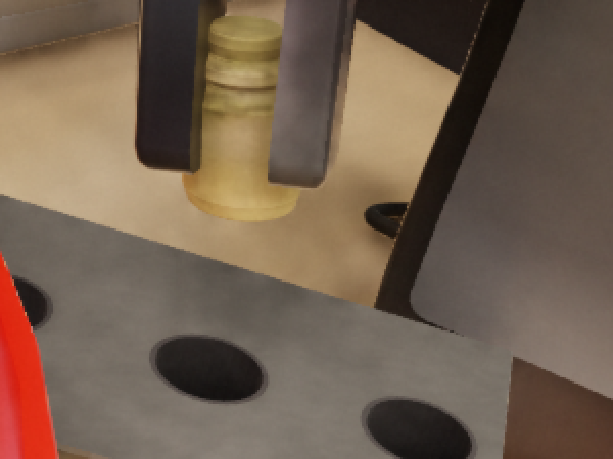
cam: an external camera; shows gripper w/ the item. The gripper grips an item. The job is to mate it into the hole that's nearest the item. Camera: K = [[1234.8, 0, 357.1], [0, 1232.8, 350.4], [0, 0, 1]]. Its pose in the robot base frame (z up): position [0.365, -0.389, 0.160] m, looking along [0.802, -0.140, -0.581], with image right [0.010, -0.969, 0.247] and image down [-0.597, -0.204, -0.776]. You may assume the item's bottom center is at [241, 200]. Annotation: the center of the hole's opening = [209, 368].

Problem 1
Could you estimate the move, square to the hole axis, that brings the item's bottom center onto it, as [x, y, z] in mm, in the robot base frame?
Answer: [3.1, -0.9, 0.0]
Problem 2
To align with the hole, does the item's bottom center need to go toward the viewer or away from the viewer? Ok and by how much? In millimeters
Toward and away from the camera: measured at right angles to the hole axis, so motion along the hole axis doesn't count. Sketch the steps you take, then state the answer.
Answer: Bottom at [241, 200], hole at [209, 368]
Gap along the axis ≈ 29.1 mm
Pushed straight in, it lands at [200, 380]
Its miss has a component of 13.9 px toward the viewer
Scale that way ≈ 4.5 px/mm
Offset = 13.9 / 4.5 = 3.1 mm
Answer: Away, 3.1 mm
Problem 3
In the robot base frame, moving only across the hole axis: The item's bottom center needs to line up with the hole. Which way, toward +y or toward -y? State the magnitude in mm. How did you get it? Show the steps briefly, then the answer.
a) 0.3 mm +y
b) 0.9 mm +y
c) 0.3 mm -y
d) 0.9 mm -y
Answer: Move to the right ≈ 0.8 mm, along [-0.03, -1.00, 0.00]
Move away from the viewer ≈ 3.1 mm, along [1.00, -0.03, 0.00]
y: 0.8 × -1.0 + 3.1 × -0.03 = -0.9 mm
Answer: d
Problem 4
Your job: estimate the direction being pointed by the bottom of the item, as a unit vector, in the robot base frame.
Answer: [-0.06, -0.17, -0.98]
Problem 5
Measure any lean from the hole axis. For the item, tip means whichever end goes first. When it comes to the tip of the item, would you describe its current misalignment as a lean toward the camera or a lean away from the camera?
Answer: Toward
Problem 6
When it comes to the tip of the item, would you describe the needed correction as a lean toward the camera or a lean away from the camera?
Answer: Away
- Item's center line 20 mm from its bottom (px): [246, 43]
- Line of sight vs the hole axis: 52°
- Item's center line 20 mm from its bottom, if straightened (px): [275, 52]
